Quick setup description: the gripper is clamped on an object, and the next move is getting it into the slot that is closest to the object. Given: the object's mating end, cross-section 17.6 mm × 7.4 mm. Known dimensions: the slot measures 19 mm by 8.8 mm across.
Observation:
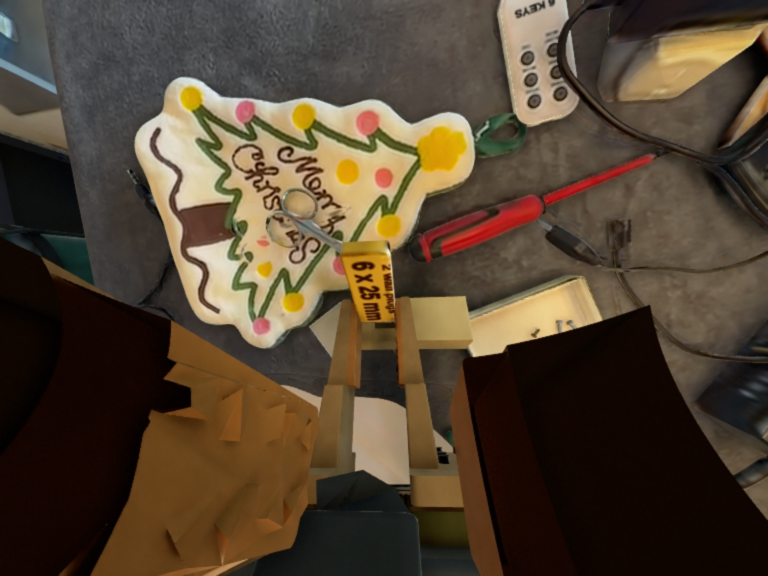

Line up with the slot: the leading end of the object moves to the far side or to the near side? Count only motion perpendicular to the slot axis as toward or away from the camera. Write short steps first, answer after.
Leading end at [378, 317], slot at [389, 320]
Gap along the axis ≈ 9.6 mm
Pushed straight in, it lands at [380, 324]
Its miss has a component of 1.6 px to the near side
Scale that way ≈ 1.82 px/mm
Offset = 1.6 / 1.82 = 0.9 mm
So: Far side

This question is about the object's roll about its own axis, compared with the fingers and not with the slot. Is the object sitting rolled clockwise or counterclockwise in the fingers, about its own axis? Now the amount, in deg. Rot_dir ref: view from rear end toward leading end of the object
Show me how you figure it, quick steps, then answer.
Across its leading end, its midline runs from [360, 317] to [396, 316]
Square in the fingers, that would run from [359, 318] to [396, 316]
So it's rolled about 1° clockwise
So: 1° clockwise

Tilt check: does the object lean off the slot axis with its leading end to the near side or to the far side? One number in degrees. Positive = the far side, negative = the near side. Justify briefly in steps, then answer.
Leading end at [378, 317]
30 mm back along its center line: [370, 272]
If it were straight, that would be at [368, 286]
The difference has a component of 14.4 px to the far side
At about 2.28 px/mm, that's 14.4 / 2.28 = 6.3 mm
Its rear end leans asin(6.3 / 30) = 12° that way, so its leading end points to the near side
So: -12

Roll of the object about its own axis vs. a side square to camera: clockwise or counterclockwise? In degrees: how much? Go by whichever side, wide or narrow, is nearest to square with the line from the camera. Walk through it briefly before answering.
Across its leading end, its midline runs from [360, 317] to [396, 316]
Square to the camera, that would run from [360, 320] to [396, 314]
So it's rolled about 11° clockwise
So: 11° clockwise

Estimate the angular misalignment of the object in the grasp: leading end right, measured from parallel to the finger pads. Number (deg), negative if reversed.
-1

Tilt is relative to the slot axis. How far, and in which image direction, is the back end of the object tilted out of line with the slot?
3° to the right

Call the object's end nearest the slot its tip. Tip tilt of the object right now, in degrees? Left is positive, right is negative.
+3°
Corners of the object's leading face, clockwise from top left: [360, 311], [396, 310], [396, 323], [359, 324]
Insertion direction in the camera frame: [0.09, 0.49, 0.87]
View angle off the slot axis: 21°
